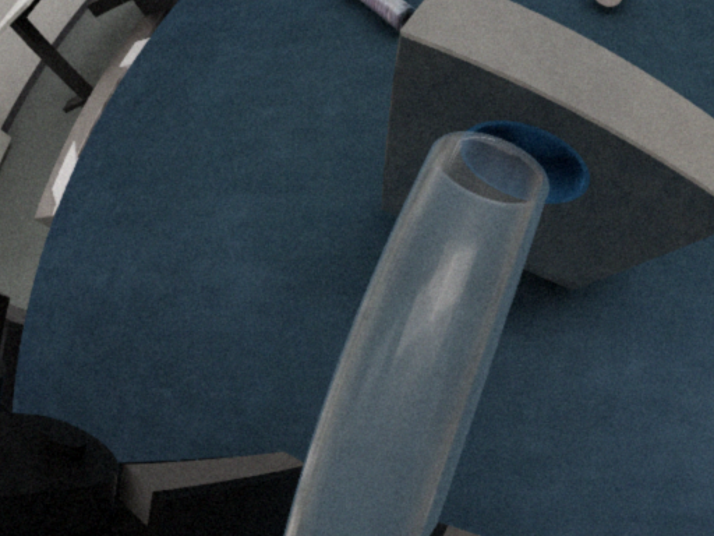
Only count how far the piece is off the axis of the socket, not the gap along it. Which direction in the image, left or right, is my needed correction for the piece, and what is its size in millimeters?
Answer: Right, 5 mm
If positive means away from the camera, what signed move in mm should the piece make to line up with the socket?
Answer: +9 mm
